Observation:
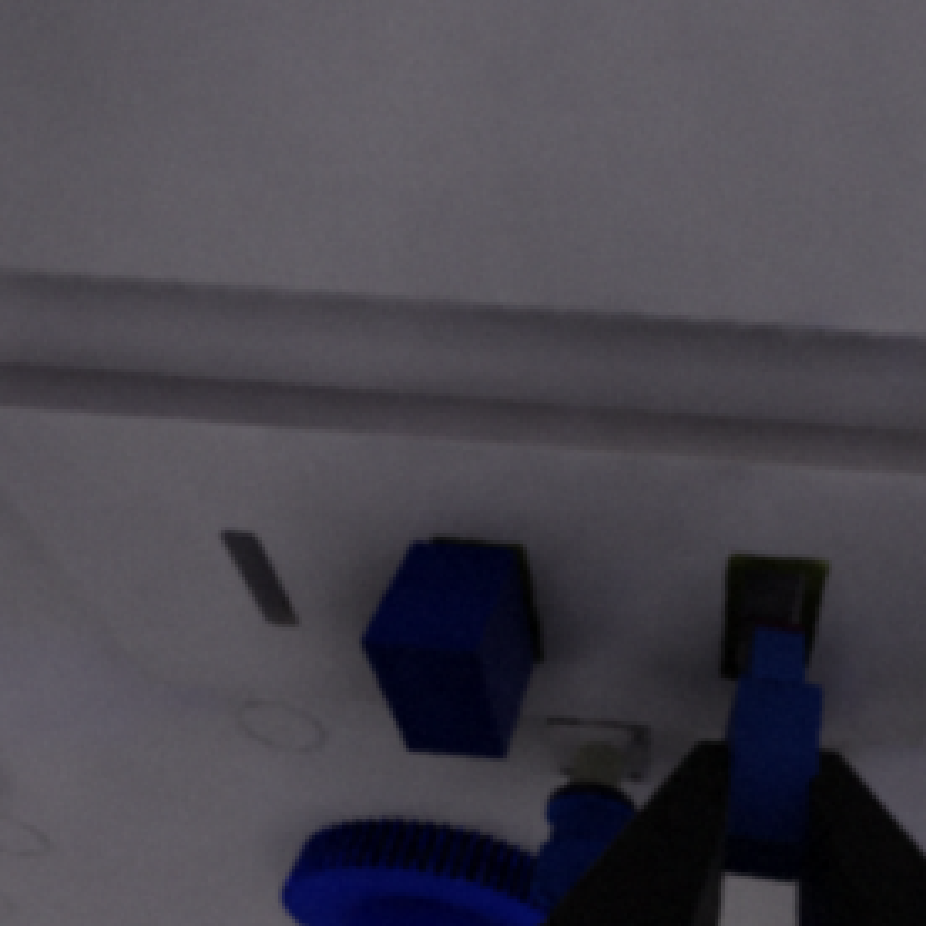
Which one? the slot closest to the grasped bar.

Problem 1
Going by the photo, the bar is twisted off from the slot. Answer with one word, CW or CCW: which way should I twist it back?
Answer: CCW

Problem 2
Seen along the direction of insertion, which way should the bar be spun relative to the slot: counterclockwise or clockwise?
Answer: It should be spun counterclockwise.

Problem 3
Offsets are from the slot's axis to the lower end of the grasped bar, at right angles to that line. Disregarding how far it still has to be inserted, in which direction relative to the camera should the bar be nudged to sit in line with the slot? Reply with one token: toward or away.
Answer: toward

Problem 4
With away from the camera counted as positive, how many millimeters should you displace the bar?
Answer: -7 mm

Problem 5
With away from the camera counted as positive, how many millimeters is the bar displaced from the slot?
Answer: 7 mm

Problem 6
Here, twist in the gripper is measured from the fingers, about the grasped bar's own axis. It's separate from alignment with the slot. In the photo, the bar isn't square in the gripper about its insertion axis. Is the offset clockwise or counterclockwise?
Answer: Clockwise

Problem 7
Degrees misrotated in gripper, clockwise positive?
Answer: +6°
